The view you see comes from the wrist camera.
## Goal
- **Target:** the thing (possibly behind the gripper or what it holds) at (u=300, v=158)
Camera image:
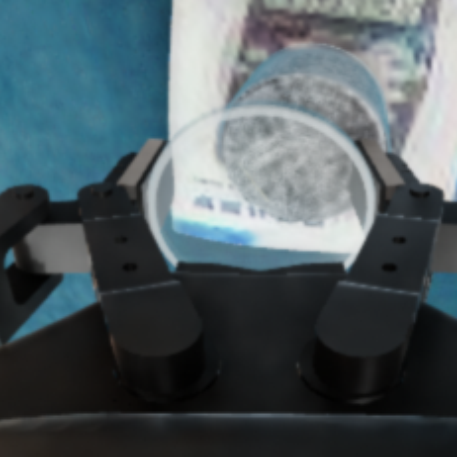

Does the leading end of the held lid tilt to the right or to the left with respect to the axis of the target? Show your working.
Leading end at (261, 202)
10 mm back along its center line: (261, 220)
If it were straight, that would be at (253, 223)
The difference has a component of 6.4 px to the right
At about 4.0 px/mm, that's 6.4 / 4.0 = 1.6 mm
Its back end leans asin(1.6 / 10) = 9° that way, so its leading end points to the left
Answer: Left
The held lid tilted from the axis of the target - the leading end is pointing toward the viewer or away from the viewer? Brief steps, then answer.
If it were straight, the held lid would be seen about 34° from end-on
It's seen about 27° from end-on
Its back end leans 34 - 27 = 7° toward the viewer, so its leading end points away from the viewer
Answer: Away
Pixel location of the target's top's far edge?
(276, 226)
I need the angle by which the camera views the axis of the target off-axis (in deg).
28 deg
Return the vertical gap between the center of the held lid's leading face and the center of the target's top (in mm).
28.8 mm
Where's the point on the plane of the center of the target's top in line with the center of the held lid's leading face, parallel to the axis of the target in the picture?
(279, 156)
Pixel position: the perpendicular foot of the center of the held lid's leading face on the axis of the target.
(287, 205)
